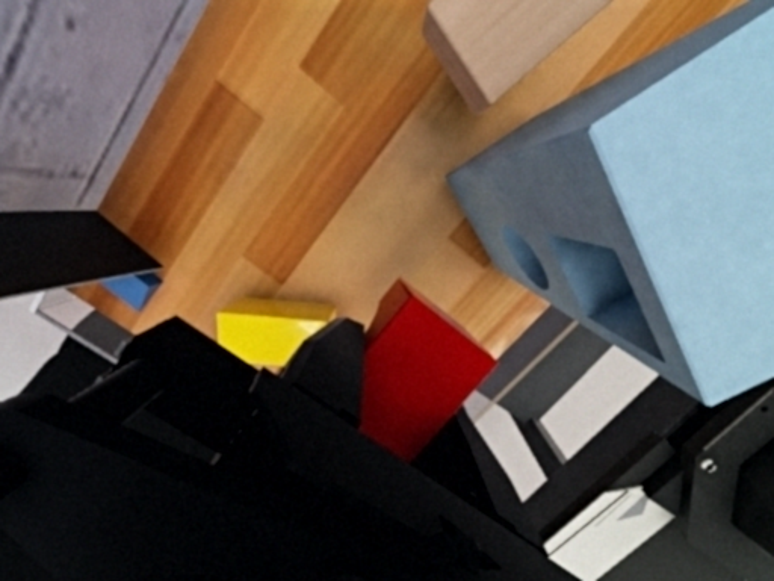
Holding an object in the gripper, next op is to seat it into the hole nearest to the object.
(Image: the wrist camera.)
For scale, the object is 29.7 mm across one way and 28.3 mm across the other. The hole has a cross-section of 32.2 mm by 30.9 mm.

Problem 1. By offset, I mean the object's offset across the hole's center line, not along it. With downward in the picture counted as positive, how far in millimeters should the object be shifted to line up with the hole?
+15.2 mm

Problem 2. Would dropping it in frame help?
Yes

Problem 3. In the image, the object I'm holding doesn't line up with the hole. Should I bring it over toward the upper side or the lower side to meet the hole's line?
lower

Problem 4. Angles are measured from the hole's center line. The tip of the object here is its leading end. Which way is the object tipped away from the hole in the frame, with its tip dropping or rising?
rising

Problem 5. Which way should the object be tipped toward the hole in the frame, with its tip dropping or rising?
dropping

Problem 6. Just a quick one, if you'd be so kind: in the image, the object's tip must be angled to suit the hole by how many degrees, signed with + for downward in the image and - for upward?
+19°
